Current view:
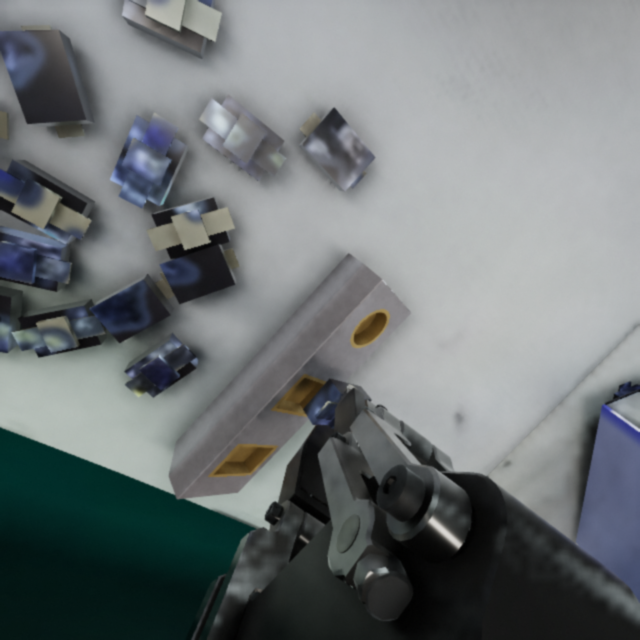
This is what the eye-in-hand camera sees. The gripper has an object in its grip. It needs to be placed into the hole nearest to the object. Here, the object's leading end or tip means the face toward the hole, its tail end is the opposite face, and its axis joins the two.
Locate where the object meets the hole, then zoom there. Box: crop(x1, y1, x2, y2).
crop(270, 310, 400, 440)
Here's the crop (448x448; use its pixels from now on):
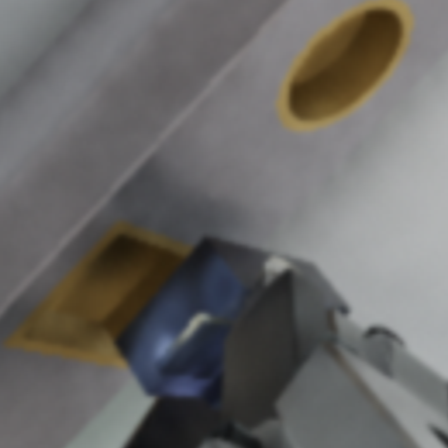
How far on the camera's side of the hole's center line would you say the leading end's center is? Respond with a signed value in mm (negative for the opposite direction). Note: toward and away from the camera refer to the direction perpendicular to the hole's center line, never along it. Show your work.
Leading end at (218, 300), hole at (123, 300)
Gap along the axis ≈ 11.6 mm
Pushed straight in, it lands at (171, 240)
Its miss has a component of 18.1 px nearer to the camera
Scale that way ≈ 3.3 px/mm
Offset = 18.1 / 3.3 = 5.5 mm
Final answer: +5.5
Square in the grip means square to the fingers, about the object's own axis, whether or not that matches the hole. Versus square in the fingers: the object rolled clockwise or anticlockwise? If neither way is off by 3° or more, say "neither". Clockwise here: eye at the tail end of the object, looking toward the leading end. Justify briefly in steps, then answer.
Across its leading end, its midline runs from (174, 350) to (263, 250)
Square in the fingers, that would run from (174, 350) to (262, 250)
So it's rolled about 0°
Final answer: neither
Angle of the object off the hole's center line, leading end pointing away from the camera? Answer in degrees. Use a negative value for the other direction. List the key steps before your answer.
Leading end at (218, 300)
10 mm back along its center line: (259, 357)
If it were straight, that would be at (262, 357)
The difference has a component of 1.7 px nearer to the camera
At about 2.91 px/mm, that's 1.7 / 2.91 = 0.6 mm
Its tail end leans asin(0.6 / 10) = 3° that way, so its leading end points further from the camera
Final answer: +3
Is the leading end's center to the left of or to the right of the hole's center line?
right
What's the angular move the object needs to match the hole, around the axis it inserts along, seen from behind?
7 degrees clockwise
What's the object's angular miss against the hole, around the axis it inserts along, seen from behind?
7 degrees counterclockwise
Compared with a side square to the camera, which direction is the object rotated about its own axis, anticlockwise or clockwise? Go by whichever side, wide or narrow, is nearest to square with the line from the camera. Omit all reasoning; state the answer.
anticlockwise
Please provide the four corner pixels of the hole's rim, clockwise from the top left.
(119, 233), (215, 266), (126, 358), (20, 338)
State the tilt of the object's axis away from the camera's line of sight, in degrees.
62
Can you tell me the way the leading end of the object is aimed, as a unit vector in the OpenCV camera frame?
[-0.50, -0.60, 0.63]
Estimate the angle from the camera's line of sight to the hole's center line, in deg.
63
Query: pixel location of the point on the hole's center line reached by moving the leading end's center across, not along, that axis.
(167, 362)
